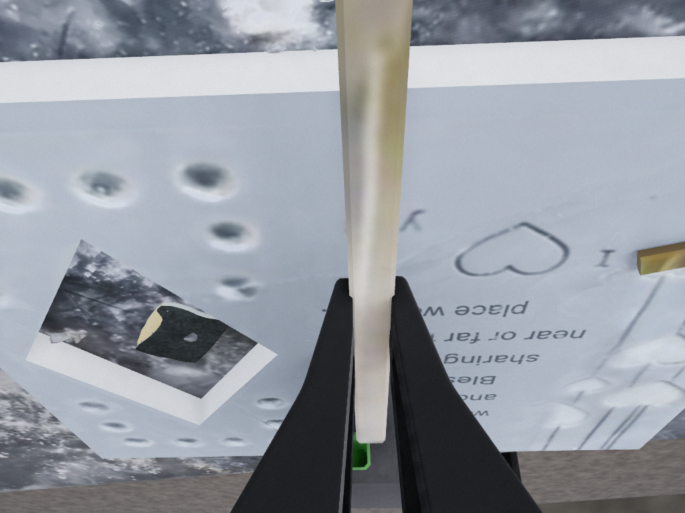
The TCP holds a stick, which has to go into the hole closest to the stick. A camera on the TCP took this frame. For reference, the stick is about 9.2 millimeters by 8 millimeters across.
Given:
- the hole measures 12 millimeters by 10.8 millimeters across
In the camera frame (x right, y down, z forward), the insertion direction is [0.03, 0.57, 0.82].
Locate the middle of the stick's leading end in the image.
(370, 430)
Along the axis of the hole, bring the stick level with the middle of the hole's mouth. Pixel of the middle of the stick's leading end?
(370, 443)
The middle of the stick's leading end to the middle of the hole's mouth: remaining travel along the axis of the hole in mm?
12.3 mm
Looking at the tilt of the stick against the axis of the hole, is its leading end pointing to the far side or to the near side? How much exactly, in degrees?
Near side, 1°
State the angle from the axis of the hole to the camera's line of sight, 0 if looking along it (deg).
18°
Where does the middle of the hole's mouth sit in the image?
(349, 450)
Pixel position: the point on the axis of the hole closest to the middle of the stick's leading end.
(348, 438)
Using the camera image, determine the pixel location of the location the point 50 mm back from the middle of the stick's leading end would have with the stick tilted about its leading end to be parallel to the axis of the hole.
(372, 363)
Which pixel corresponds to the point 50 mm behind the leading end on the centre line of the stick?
(371, 361)
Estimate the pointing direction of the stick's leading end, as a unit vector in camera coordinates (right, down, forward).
[0.03, 0.58, 0.81]
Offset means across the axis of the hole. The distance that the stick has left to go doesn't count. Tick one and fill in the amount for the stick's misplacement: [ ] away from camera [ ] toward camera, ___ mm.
Away from camera, 2.4 mm
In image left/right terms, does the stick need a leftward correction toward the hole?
Yes
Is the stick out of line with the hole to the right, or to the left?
right
